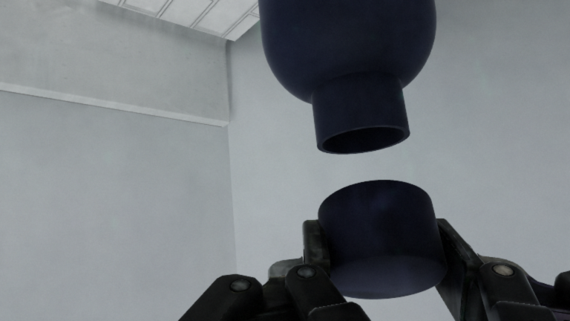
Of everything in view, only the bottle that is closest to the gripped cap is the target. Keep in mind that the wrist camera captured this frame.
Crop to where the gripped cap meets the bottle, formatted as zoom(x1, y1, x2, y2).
zoom(210, 41, 490, 321)
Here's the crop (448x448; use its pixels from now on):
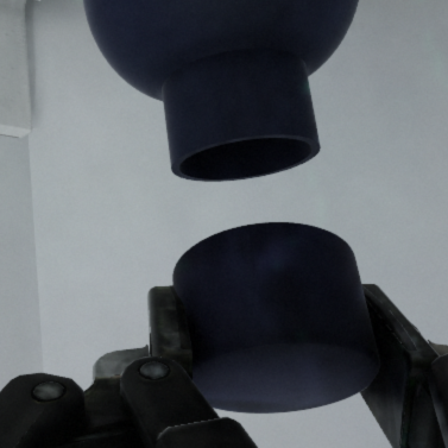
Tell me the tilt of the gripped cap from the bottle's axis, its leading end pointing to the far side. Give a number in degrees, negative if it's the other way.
22
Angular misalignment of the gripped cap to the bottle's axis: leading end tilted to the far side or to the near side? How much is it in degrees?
22 degrees to the far side
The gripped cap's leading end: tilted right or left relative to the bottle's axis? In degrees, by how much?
0 degrees
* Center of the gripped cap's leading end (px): (261, 269)
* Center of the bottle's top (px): (244, 160)
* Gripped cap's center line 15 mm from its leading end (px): (270, 328)
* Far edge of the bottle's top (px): (247, 179)
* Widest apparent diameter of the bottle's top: 150 px
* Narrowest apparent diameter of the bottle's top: 41 px
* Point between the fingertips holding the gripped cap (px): (259, 318)
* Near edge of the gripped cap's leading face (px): (254, 221)
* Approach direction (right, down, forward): [-0.10, -0.96, 0.25]
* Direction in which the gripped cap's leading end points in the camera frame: [-0.01, -0.80, 0.59]
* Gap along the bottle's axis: 27.3 mm
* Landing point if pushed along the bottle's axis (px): (245, 160)
